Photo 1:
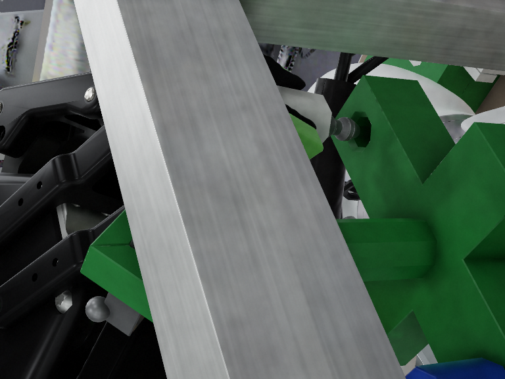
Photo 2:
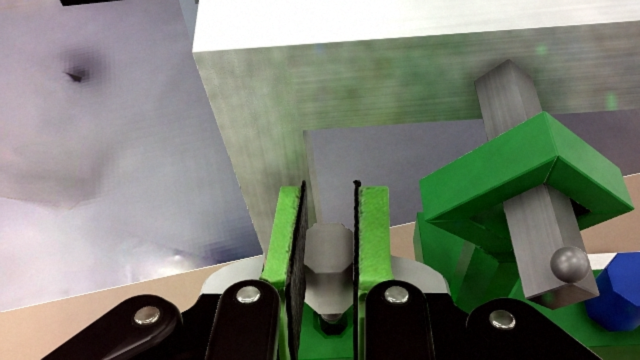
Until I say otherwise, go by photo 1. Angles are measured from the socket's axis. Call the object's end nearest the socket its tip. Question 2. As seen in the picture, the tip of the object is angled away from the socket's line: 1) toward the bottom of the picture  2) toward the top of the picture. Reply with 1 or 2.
1
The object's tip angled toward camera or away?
away
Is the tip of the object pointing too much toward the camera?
No
